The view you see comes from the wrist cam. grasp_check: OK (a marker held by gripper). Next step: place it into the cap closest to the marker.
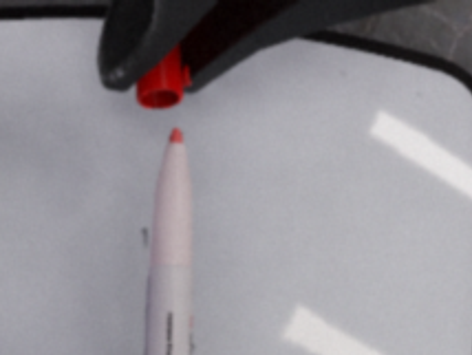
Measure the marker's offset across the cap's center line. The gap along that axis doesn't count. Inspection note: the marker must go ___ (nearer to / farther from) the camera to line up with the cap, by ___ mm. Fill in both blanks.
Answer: Farther from, 3.8 mm
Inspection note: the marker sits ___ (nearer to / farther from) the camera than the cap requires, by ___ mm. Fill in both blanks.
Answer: Nearer to, 3.8 mm
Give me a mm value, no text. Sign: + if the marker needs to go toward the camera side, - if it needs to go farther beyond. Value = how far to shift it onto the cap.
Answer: -3.8
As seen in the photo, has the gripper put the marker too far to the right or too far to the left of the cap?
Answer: It has put it too far to the right.
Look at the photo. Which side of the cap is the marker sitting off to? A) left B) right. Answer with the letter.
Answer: B
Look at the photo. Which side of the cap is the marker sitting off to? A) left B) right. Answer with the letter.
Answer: B
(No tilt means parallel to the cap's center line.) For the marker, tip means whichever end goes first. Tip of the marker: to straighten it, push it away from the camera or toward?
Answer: Away
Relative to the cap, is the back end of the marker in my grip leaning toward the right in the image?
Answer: No
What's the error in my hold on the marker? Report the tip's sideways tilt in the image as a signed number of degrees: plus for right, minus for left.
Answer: 6.2°
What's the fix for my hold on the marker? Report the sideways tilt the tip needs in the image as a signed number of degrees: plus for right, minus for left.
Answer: -6.2°
